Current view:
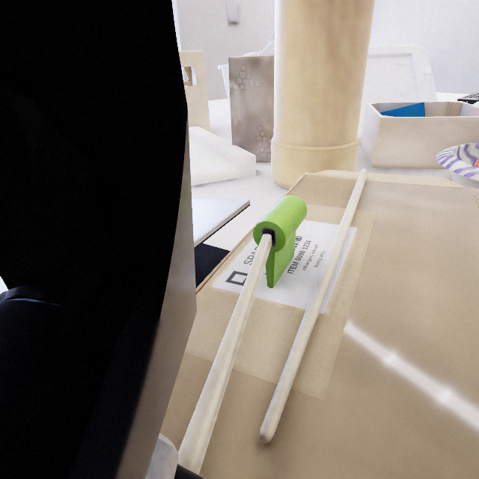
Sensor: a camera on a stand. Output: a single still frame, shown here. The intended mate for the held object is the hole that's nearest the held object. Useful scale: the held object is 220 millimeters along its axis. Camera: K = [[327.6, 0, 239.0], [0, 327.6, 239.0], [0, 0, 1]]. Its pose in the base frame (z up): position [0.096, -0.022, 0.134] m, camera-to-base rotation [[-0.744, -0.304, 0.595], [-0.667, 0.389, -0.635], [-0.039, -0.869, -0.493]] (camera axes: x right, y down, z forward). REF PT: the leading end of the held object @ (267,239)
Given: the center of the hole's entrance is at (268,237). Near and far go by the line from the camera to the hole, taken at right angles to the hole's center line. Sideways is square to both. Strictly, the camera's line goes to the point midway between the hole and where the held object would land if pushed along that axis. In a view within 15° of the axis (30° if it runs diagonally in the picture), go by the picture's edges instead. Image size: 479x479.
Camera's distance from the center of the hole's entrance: 12.7 cm
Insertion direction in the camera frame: [0.45, -0.46, 0.77]
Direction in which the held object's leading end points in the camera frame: [0.25, -0.51, 0.82]
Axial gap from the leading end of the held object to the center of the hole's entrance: 1.9 mm

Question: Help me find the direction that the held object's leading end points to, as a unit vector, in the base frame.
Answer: [0.46, -0.89, 0.03]

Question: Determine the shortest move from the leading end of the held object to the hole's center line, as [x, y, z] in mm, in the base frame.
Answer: [0.2, 0.0, 0.0]

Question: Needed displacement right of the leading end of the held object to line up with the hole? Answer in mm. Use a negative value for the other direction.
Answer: -0.2

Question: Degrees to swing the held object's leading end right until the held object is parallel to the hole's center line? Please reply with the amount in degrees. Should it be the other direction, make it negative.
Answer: 11

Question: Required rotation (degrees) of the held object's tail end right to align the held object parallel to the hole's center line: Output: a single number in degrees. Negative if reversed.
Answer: -11
